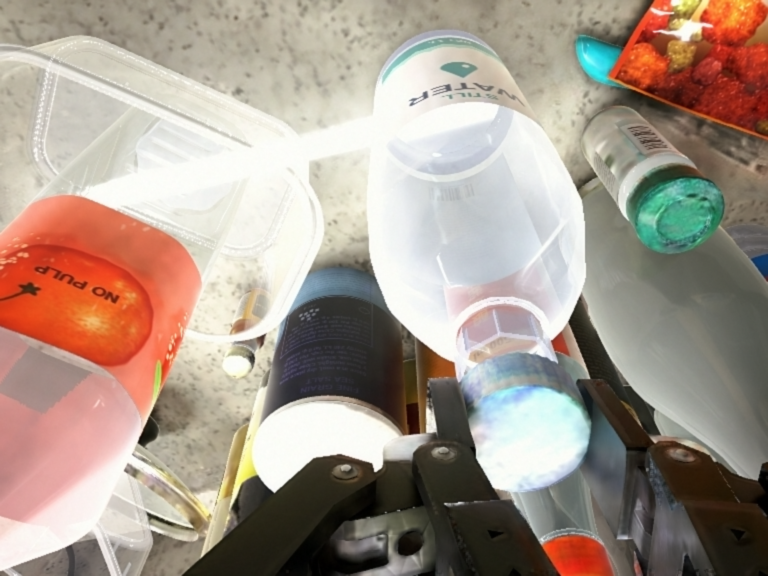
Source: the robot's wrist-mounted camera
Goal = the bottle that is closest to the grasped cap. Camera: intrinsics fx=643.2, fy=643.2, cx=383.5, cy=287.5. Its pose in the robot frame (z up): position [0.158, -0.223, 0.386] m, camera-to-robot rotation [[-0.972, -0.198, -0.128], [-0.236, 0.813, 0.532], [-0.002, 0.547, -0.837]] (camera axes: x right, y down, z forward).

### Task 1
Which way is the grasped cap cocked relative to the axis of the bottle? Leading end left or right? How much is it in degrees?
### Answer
1° left

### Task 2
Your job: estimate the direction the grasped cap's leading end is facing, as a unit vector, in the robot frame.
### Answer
[-0.04, 0.12, -0.99]

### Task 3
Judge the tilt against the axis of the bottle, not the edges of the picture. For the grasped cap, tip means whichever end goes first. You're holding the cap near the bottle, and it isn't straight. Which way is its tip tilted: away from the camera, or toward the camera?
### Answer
away

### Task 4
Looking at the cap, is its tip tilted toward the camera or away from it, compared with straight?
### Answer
away

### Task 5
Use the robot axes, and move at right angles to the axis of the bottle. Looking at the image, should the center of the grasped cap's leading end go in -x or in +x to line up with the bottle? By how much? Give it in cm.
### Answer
0.03 cm -x

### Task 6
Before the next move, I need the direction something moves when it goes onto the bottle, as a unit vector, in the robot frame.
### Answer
[0.00, 0.00, -1.00]

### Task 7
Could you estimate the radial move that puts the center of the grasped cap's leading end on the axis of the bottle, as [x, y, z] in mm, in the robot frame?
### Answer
[-0.3, -0.1, 0.0]

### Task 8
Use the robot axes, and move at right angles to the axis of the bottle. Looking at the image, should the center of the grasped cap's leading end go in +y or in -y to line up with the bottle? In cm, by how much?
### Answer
0.01 cm -y
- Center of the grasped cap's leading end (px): (514, 406)
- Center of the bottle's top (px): (507, 371)
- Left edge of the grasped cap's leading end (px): (451, 420)
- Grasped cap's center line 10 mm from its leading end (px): (521, 431)
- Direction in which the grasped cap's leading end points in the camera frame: [0.01, -0.43, 0.90]
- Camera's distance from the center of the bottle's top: 18.2 cm
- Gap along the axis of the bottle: 1.38 cm
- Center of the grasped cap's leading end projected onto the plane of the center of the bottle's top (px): (505, 371)
